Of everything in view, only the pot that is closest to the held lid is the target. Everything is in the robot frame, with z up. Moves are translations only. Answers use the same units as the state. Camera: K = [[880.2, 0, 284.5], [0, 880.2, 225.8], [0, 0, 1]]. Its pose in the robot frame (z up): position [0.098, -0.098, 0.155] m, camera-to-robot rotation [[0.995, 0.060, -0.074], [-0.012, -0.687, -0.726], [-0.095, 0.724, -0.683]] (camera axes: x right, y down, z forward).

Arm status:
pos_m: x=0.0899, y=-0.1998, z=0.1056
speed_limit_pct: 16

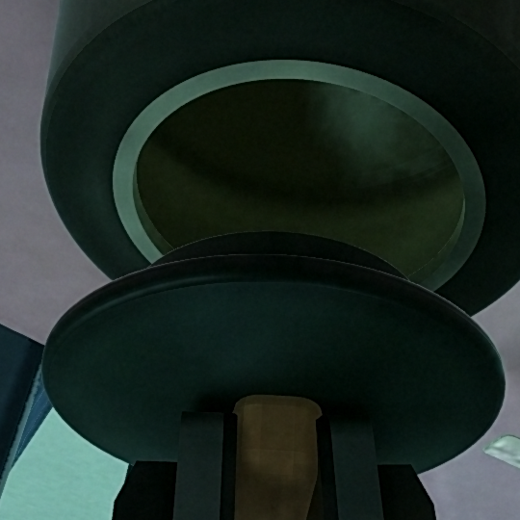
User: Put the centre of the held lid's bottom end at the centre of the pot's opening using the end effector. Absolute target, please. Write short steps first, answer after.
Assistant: Now at x=0.0899, y=-0.1998, z=0.1056
Move by x=0.0008, y=-0.0026, z=-0.0244
x: 0.0899 + 0.0008 = 0.0907
y: -0.1998 - 0.0026 = -0.2024
z: 0.1056 - 0.0244 = 0.0812
Answer: x=0.0907, y=-0.2024, z=0.0812
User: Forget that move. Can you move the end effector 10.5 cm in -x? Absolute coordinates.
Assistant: x=-0.0151, y=-0.1998, z=0.1056
